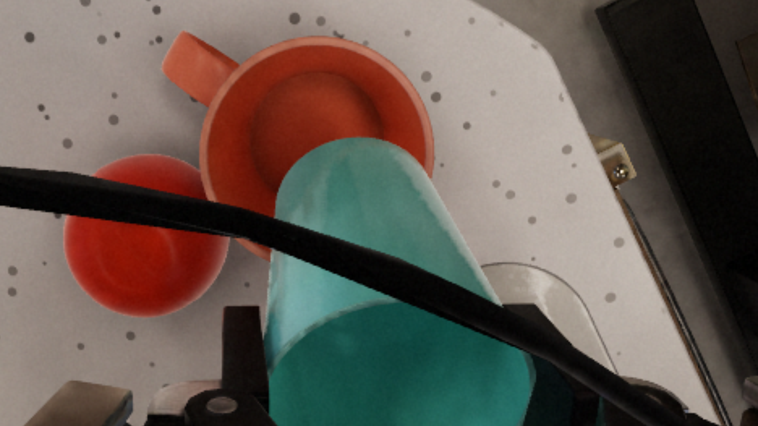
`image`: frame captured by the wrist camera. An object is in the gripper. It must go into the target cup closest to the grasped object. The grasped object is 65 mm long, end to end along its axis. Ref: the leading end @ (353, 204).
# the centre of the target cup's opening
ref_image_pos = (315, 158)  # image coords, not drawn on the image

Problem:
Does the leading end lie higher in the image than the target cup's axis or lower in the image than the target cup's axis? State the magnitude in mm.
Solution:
lower, 10 mm
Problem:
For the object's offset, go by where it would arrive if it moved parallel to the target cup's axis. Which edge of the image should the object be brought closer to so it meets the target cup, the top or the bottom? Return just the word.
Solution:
top
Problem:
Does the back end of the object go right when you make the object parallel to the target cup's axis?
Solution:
no
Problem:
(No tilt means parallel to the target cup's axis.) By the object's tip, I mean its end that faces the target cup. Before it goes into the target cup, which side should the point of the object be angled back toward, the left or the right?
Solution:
It should be angled back toward the right.
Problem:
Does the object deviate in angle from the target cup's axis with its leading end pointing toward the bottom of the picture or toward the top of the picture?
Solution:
up
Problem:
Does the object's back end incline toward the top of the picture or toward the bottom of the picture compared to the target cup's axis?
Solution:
down
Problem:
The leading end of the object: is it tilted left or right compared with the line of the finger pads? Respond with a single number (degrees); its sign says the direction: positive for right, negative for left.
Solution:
0.9
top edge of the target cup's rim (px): (317, 44)
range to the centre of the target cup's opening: 21.0 cm
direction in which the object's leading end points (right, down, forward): [-0.02, -0.60, 0.80]
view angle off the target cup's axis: 7.2 deg
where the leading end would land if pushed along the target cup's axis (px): (351, 196)
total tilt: 23.1 deg
